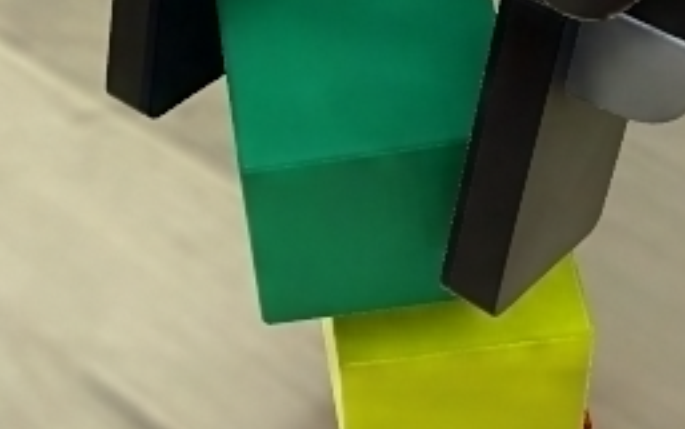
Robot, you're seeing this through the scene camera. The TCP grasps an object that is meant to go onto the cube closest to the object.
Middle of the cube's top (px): [444, 242]
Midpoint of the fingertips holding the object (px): [343, 170]
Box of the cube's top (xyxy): [304, 125, 597, 367]
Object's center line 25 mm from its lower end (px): [362, 69]
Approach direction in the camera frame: [0.15, 0.60, 0.79]
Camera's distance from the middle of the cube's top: 22.4 cm
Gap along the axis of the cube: 3 mm
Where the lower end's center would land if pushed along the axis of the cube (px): [372, 222]
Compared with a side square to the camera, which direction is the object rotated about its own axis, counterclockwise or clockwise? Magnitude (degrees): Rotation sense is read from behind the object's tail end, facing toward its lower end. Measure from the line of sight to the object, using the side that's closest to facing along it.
Counterclockwise, 5°
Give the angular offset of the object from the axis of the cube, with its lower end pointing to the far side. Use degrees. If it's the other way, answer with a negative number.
0
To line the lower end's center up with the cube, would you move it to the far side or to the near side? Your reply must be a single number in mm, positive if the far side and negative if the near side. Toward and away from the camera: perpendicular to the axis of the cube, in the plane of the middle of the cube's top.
-3
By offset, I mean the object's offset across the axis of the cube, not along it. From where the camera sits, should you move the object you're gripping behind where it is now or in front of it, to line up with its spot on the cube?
In front
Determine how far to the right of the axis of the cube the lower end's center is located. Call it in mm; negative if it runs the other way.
-8
